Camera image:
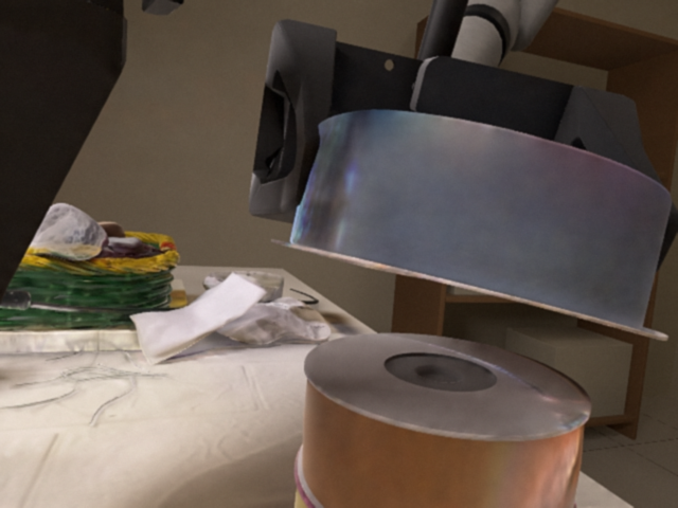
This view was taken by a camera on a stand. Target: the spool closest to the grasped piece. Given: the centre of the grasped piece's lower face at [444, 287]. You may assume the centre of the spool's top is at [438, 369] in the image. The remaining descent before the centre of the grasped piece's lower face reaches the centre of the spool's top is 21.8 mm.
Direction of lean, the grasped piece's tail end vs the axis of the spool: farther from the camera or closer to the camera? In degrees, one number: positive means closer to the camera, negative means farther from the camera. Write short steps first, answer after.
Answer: If it were straight, the grasped piece would be seen about 82° from end-on
It's seen about 89° from end-on
Its tail end leans 89 - 82 = 7° farther from the camera, so its bottom points closer to the camera
Answer: -7
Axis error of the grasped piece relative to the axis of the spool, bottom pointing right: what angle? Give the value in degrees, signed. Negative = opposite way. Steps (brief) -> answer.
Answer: Bottom at [444, 287]
20 mm back along its center line: [463, 207]
If it were straight, that would be at [452, 205]
The difference has a component of 10.7 px right
At about 4.28 px/mm, that's 10.7 / 4.28 = 2.5 mm
Its tail end leans asin(2.5 / 20) = 7° that way, so its bottom points left
Answer: -7
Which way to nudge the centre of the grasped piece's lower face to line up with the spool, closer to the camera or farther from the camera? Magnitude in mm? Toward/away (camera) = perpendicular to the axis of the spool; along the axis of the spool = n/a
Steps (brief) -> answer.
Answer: Bottom at [444, 287], spool at [438, 369]
Gap along the axis ≈ 21.8 mm
Pushed straight on, it lands at [436, 374]
Its miss has a component of 4.9 px closer to the camera
Scale that way ≈ 1.28 px/mm
Offset = 4.9 / 1.28 = 3.8 mm
Answer: Farther, 3.8 mm
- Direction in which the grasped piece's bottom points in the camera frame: [-0.22, 0.97, 0.00]
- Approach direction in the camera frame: [-0.07, 0.99, 0.09]
